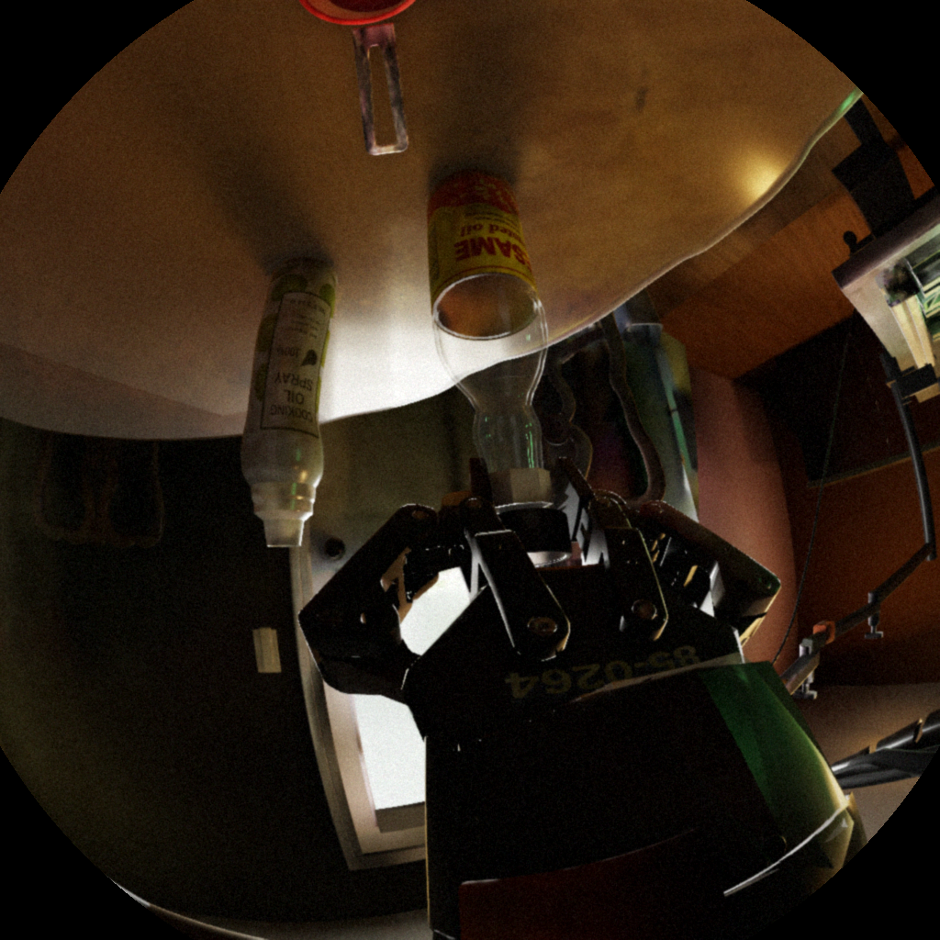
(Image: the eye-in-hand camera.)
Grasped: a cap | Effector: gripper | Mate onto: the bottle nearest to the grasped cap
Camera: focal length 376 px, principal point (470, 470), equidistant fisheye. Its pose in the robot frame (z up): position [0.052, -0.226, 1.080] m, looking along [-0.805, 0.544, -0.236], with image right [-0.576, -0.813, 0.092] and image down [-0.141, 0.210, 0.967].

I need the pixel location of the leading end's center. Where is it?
(525, 520)

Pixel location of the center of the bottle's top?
(517, 508)

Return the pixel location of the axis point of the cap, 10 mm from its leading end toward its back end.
(527, 543)

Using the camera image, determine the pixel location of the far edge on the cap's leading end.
(526, 530)

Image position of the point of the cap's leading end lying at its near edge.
(524, 507)

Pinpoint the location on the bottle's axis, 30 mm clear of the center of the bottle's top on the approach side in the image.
(525, 579)

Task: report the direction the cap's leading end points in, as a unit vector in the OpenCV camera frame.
[-0.04, -0.91, 0.41]

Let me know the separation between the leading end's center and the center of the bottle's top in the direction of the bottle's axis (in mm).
5.4

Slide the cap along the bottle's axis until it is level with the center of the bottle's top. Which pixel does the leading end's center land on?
(523, 507)

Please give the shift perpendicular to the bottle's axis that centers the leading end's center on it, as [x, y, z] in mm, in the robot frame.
[1.1, 2.4, 0.0]

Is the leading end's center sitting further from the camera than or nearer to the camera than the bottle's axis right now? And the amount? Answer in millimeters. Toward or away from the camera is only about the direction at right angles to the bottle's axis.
Unclear from this view: somewhere between 11.0 mm nearer and 4.0 mm further. I'd look again from closer, or from another side.

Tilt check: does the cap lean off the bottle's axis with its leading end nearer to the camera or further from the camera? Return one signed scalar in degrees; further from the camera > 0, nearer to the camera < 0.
11

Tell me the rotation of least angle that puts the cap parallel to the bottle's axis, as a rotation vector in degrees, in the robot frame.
[-4, -10, 0]

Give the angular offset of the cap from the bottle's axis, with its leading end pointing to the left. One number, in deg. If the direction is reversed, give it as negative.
-1

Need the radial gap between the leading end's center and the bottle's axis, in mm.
2.7
